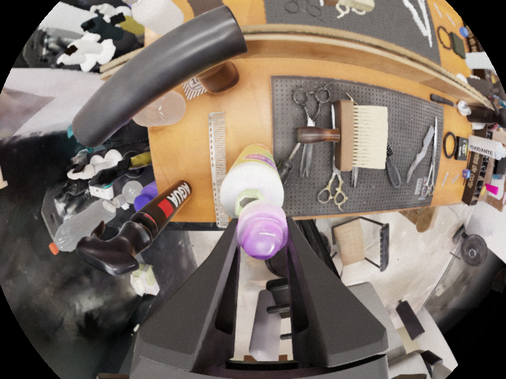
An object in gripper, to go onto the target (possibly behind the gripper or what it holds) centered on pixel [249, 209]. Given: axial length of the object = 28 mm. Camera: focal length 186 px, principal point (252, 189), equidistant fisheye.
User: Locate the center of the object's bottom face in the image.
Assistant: (262, 220)
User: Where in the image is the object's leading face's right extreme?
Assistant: (285, 221)
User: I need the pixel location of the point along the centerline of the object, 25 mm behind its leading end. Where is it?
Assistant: (261, 245)
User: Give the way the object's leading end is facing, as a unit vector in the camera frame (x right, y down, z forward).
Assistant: [0.06, -0.33, 0.94]
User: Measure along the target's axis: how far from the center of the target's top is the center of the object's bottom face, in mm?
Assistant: 20.3 mm
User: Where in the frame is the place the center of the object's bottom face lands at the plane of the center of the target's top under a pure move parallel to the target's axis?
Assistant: (262, 205)
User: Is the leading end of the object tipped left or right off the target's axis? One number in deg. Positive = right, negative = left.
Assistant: 1
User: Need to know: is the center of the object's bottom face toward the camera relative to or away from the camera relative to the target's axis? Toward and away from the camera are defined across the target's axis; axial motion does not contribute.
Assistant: Toward
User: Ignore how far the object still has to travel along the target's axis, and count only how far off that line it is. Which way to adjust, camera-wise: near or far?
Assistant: Far.
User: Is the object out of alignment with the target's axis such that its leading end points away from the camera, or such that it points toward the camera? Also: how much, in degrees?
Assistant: 0°
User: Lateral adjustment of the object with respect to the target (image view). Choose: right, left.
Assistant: Left
